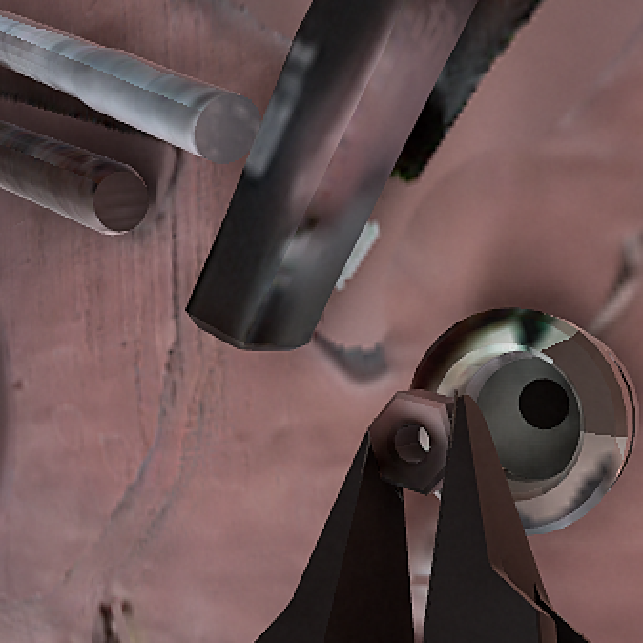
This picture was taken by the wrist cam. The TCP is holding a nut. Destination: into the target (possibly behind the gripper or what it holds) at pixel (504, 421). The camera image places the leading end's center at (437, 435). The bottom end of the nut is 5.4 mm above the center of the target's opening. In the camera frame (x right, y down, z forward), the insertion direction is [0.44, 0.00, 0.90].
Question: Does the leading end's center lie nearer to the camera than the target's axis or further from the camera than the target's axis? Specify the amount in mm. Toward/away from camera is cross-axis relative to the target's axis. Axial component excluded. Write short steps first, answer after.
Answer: Leading end at (437, 435), target at (504, 421)
Gap along the axis ≈ 5.4 mm
Pushed straight in, it lands at (450, 432)
Its miss has a component of 54.8 px further from the camera
Scale that way ≈ 5.53 px/mm
Offset = 54.8 / 5.53 = 9.9 mm
Answer: Further, 9.9 mm
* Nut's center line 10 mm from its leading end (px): (409, 443)
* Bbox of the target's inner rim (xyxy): [434, 345, 583, 498]
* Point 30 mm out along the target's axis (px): (425, 447)
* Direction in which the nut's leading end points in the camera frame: [0.44, 0.02, 0.90]
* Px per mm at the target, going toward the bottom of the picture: 6.1
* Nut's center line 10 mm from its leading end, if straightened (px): (409, 444)
